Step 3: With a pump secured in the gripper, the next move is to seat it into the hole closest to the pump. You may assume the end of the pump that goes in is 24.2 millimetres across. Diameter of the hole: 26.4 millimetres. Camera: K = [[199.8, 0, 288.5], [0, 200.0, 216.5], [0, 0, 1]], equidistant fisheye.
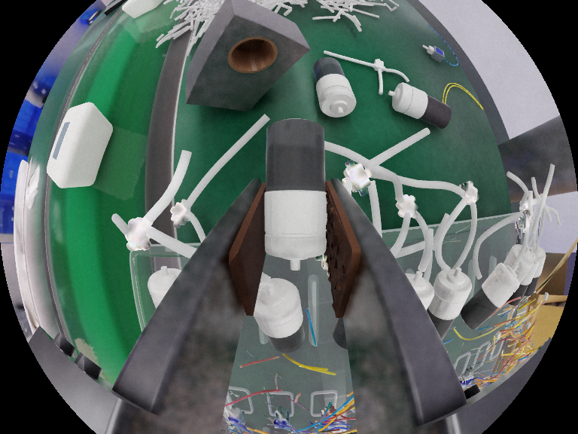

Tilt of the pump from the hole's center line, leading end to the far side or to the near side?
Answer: Near side

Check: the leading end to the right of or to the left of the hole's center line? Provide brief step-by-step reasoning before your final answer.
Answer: Leading end at x=295, y=126, hole at x=252, y=56
Gap along the axis ≈ 61.2 mm
Pushed straight in, it lands at x=267, y=44
Its miss has a component of 17.3 px right
Scale that way ≈ 1.72 px/mm
Offset = 17.3 / 1.72 = 10.1 mm
=> Right

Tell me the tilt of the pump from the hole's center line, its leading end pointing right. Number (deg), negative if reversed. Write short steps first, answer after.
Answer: Leading end at x=295, y=126
50 mm back along its center line: x=295, y=243
If it were straight, that would be at x=327, y=241
The difference has a component of 32.0 px left
At about 2.5 px/mm, that's 32.0 / 2.5 = 12.8 mm
Its rear end leans asin(12.8 / 50) = 15° that way, so its leading end points right
=> 15

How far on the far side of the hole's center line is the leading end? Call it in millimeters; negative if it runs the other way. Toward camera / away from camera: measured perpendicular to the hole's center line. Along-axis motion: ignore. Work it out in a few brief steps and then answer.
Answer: Leading end at x=295, y=126, hole at x=252, y=56
Gap along the axis ≈ 61.2 mm
Pushed straight in, it lands at x=267, y=44
Its miss has a component of 6.7 px to the near side
Scale that way ≈ 1.21 px/mm
Offset = 6.7 / 1.21 = 5.5 mm
=> -5.5
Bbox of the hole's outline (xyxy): [230, 39, 274, 71]
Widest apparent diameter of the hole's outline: 45 px
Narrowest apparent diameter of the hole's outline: 31 px
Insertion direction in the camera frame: [-0.24, -0.97, 0.07]
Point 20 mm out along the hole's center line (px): x=258, y=76
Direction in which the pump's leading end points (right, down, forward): [0.00, -1.00, -0.05]
